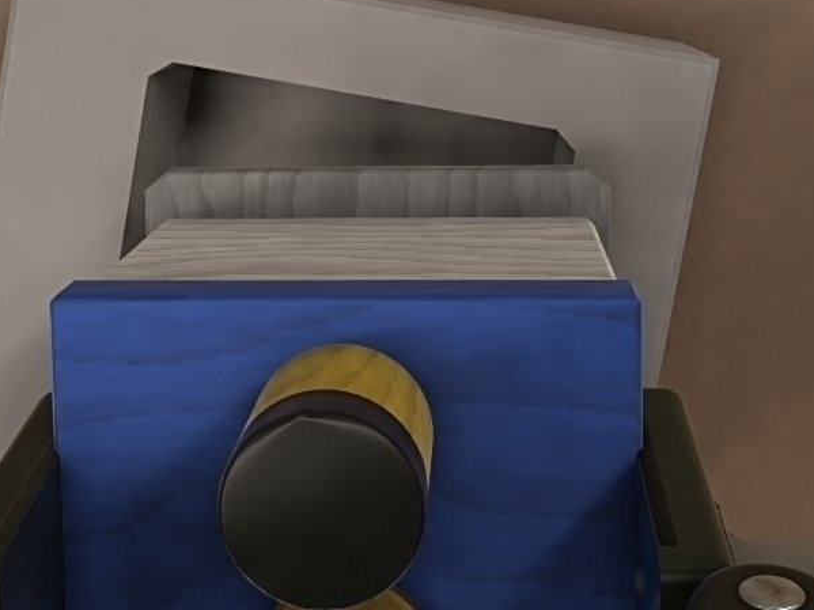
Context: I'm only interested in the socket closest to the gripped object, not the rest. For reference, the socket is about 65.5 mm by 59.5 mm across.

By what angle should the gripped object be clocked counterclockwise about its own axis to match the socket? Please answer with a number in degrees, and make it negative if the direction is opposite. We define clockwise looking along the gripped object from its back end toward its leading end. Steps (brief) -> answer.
Across its leading end, its midline runs from (157, 411) to (608, 413)
Matched to the socket, that would run from (159, 370) to (604, 454)
So it's rolled about 11° counterclockwise
=> -11

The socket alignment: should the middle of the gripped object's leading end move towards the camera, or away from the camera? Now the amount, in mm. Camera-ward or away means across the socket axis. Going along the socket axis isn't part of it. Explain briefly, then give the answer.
Leading end at (380, 412), socket at (323, 326)
Gap along the axis ≈ 16.2 mm
Pushed straight in, it lands at (387, 378)
Its miss has a component of 30.7 px away from the camera
Scale that way ≈ 7.04 px/mm
Offset = 30.7 / 7.04 = 4.4 mm
=> towards, 4.4 mm

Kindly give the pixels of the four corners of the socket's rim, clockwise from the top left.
(150, 58), (578, 133), (494, 591), (80, 511)

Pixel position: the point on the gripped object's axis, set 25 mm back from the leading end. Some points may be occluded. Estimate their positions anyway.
(366, 479)

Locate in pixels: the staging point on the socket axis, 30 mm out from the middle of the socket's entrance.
(299, 386)

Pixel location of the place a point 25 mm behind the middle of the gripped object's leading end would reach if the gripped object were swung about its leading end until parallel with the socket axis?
(366, 478)

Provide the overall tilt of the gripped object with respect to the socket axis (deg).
0°
